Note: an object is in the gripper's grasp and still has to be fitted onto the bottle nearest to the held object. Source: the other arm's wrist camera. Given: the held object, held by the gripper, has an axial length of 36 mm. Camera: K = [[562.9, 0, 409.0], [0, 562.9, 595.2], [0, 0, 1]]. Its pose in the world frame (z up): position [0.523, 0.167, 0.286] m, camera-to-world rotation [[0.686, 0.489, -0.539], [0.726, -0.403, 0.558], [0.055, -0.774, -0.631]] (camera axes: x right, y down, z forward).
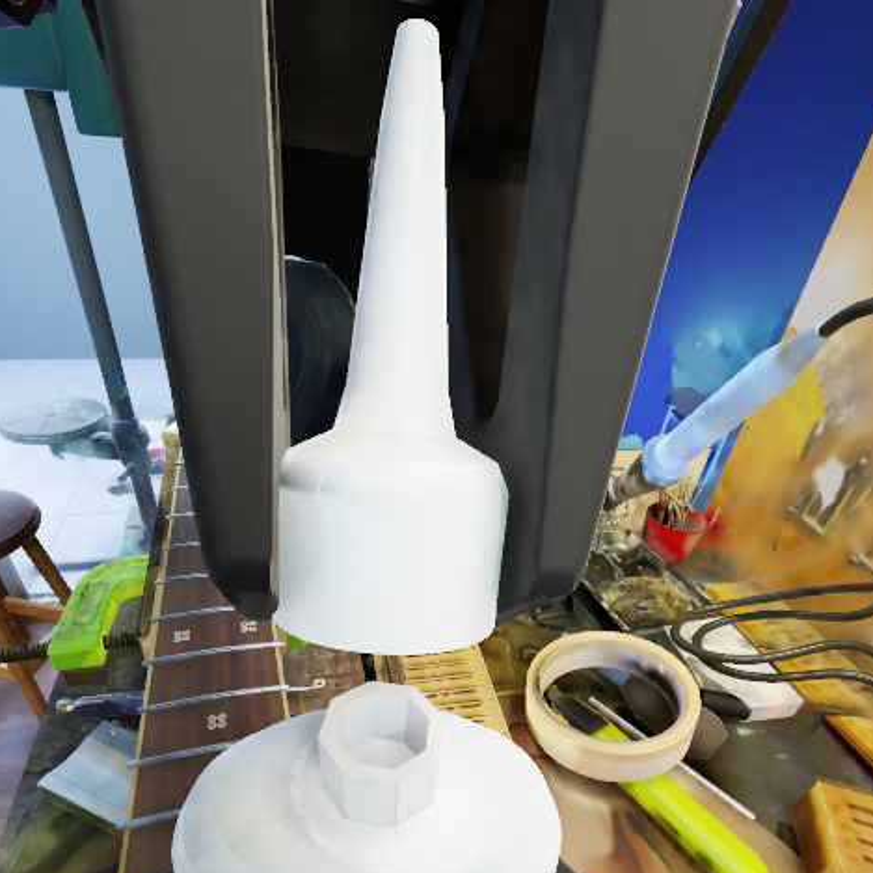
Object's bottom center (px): (384, 613)
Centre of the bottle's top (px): (382, 727)
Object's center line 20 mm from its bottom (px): (401, 322)
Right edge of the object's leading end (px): (492, 619)
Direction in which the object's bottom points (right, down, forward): [-0.07, 0.96, 0.27]
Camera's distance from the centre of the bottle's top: 5.6 cm
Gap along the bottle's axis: 16.8 mm
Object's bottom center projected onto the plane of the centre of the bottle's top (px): (379, 748)

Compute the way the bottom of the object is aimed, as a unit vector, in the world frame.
[0.28, -0.28, -0.92]

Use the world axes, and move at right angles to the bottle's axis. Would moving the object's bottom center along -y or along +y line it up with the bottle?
+y

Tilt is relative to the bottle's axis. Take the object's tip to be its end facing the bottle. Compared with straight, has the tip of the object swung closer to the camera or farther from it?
closer

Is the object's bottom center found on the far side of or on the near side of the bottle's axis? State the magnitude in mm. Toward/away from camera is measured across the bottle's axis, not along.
Near side, 2.4 mm

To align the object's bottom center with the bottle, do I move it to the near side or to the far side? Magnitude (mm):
Far side, 2.4 mm

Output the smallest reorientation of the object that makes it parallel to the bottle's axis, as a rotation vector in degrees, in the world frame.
[17, 16, 0]
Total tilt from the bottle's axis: 23.4 degrees
